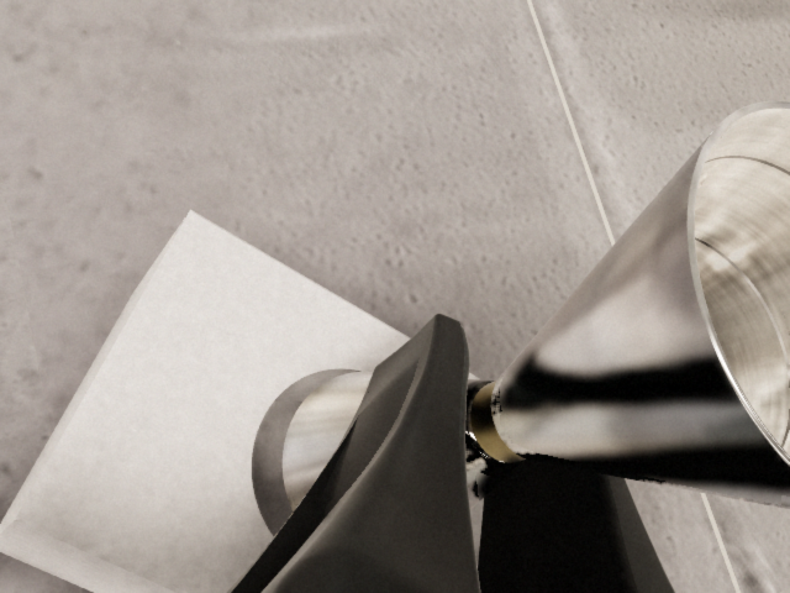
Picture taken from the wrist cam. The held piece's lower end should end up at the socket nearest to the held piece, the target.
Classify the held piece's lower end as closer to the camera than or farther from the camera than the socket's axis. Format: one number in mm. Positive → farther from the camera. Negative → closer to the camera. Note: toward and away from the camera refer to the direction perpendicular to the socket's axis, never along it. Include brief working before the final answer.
Leading end at x=374, y=467, socket at x=351, y=469
Gap along the axis ≈ 1.9 mm
Pushed straight in, it lands at x=370, y=468
Its miss has a component of 18.5 px farther from the camera
Scale that way ≈ 4.21 px/mm
Offset = 18.5 / 4.21 = 4.4 mm
=> 4.4
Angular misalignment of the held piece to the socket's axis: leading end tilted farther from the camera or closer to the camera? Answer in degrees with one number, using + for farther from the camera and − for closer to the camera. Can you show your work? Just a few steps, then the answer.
Leading end at x=374, y=467
50 mm back along its center line: x=510, y=419
If it were straight, that would be at x=509, y=420
The difference has a component of 0.4 px farther from the camera
At about 4.84 px/mm, that's 0.4 / 4.84 = 0.1 mm
Its rear end leans asin(0.1 / 50) = 0° that way
=> 0
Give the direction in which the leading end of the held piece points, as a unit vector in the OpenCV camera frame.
[-0.47, 0.32, 0.83]
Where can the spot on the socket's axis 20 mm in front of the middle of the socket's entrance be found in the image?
x=395, y=453
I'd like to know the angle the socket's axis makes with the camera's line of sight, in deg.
27°
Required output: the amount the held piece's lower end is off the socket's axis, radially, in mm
4.5 mm
